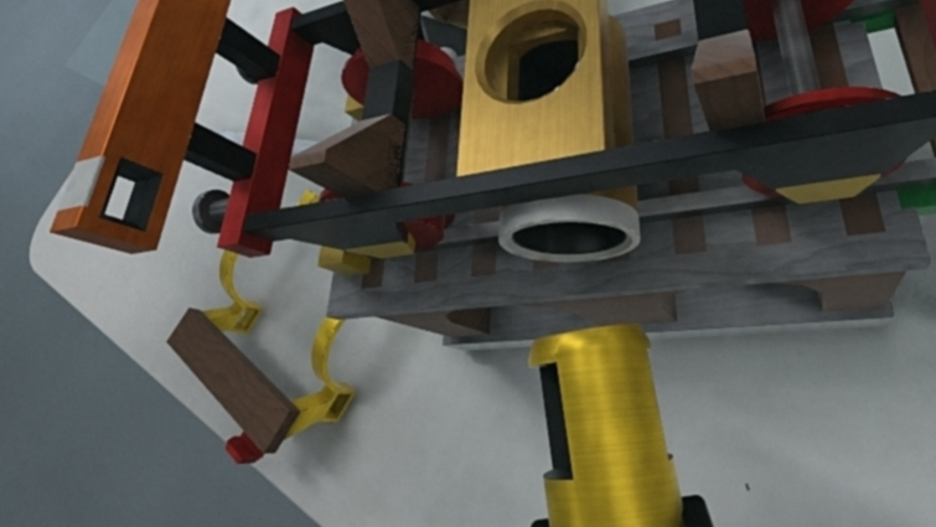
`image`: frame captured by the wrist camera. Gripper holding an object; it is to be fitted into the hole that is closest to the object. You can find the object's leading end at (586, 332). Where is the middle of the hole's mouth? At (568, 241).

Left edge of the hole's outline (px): (508, 243)
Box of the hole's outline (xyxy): [508, 222, 629, 257]
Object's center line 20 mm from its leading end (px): (599, 414)
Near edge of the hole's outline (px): (567, 222)
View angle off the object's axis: 86.0 degrees
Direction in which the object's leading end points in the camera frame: [-0.15, -0.93, 0.34]
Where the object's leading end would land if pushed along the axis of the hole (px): (583, 236)
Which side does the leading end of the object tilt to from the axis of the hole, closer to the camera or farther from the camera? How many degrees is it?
3.9 degrees closer
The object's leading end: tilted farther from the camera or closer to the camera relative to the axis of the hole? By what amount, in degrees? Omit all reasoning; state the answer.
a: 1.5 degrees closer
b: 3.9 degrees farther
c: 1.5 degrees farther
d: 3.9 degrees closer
d
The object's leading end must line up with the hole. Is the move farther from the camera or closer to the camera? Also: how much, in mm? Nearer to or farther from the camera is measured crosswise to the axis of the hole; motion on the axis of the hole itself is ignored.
5.4 mm farther
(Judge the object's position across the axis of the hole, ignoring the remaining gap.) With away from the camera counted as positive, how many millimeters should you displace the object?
5.4 mm
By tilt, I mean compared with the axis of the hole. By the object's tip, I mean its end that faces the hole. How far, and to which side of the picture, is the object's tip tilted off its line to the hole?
7.9° to the left
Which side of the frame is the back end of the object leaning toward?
Right
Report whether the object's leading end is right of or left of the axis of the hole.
Right
